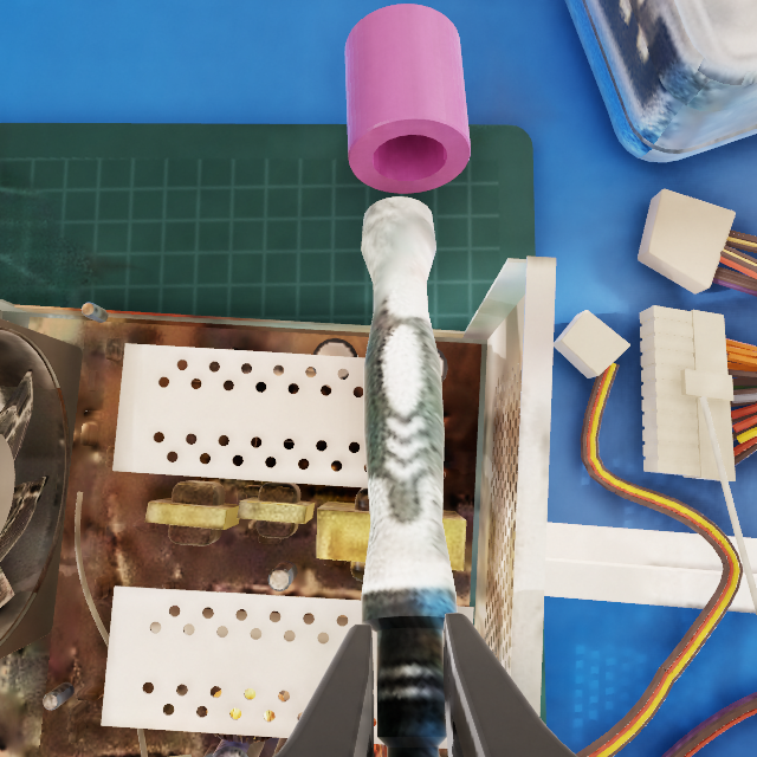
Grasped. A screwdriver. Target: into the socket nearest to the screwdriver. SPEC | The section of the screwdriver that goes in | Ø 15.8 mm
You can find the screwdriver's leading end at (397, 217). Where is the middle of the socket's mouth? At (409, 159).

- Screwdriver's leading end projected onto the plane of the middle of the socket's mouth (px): (394, 160)
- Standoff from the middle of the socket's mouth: 15 mm
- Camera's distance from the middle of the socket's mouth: 16.7 cm
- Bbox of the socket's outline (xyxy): [371, 134, 447, 181]
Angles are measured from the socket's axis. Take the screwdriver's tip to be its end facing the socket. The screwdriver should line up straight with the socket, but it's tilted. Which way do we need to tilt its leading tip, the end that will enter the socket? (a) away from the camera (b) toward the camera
b
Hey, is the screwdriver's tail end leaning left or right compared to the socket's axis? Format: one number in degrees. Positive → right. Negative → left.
-1
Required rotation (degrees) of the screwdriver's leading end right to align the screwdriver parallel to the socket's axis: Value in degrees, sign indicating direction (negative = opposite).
-1
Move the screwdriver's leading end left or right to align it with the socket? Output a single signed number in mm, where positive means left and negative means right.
-3
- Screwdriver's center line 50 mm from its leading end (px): (403, 431)
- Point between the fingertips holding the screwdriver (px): (407, 650)
